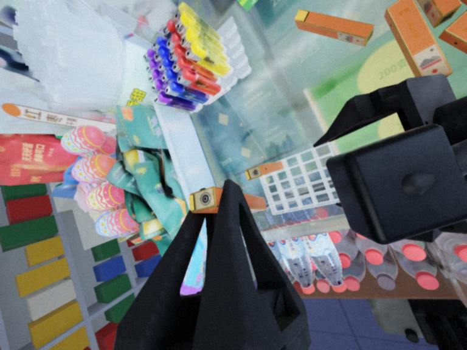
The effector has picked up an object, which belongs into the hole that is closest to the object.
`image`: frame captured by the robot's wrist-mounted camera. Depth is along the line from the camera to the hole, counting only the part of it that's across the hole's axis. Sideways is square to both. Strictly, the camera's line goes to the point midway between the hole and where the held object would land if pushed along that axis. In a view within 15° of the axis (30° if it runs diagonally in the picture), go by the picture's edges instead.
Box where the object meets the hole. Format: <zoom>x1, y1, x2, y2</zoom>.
<zoom>230, 160, 330, 260</zoom>
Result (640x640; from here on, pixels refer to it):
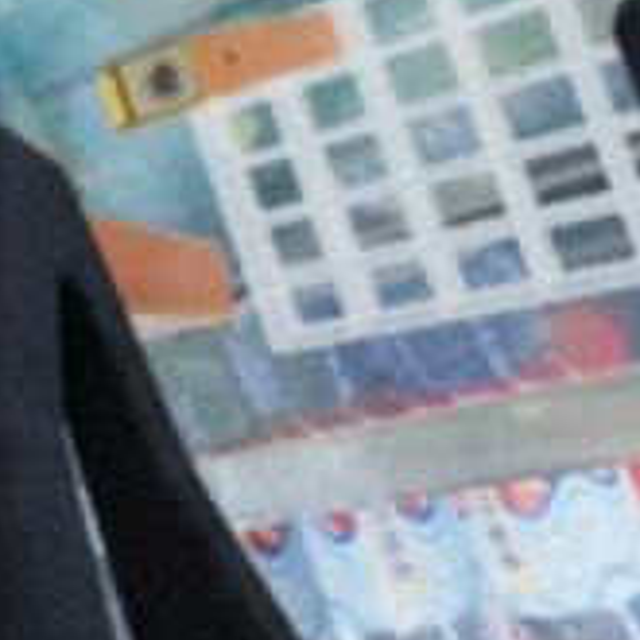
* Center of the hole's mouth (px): [341, 171]
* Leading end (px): [174, 292]
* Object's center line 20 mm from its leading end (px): [118, 286]
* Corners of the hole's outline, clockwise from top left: [291, 154], [373, 129], [394, 189], [312, 211]
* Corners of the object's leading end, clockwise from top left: [115, 268], [221, 241], [238, 318], [129, 341]
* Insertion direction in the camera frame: [0.55, -0.12, 0.83]
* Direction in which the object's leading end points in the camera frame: [0.49, 0.19, 0.85]
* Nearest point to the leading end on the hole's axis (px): [168, 272]
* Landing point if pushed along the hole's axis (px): [346, 185]
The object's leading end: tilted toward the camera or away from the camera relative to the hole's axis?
Away
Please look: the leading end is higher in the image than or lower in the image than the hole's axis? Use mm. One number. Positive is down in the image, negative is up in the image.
2.9
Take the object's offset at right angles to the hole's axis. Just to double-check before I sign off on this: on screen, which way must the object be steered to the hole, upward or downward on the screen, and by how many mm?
Upward, 2.9 mm
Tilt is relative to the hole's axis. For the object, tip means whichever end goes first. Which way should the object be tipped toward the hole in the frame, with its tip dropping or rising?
rising
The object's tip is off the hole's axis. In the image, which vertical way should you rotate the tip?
Up
